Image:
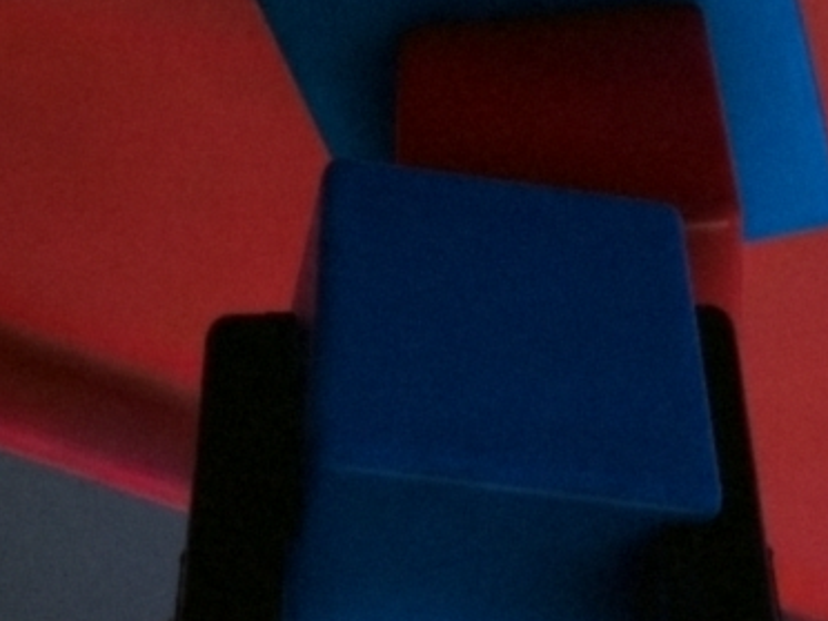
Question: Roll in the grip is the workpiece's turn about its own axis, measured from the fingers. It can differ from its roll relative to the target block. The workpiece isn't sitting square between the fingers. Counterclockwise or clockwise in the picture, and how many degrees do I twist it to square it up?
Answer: Counterclockwise, 13°
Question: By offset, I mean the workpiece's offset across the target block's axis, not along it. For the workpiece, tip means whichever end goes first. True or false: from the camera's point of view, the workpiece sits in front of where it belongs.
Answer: True
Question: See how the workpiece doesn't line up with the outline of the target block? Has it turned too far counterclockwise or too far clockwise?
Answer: clockwise
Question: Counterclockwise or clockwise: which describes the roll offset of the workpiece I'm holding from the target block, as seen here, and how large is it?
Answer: Clockwise, 18°.
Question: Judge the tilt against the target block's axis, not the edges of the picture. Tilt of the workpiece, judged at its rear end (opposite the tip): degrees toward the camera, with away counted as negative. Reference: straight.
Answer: -3°
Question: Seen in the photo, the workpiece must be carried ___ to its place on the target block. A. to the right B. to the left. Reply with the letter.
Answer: A
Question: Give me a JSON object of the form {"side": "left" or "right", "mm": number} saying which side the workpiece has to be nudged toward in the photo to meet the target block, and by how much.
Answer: {"side": "right", "mm": 9.1}
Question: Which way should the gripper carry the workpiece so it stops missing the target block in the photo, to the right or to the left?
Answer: It should carry it to the right.
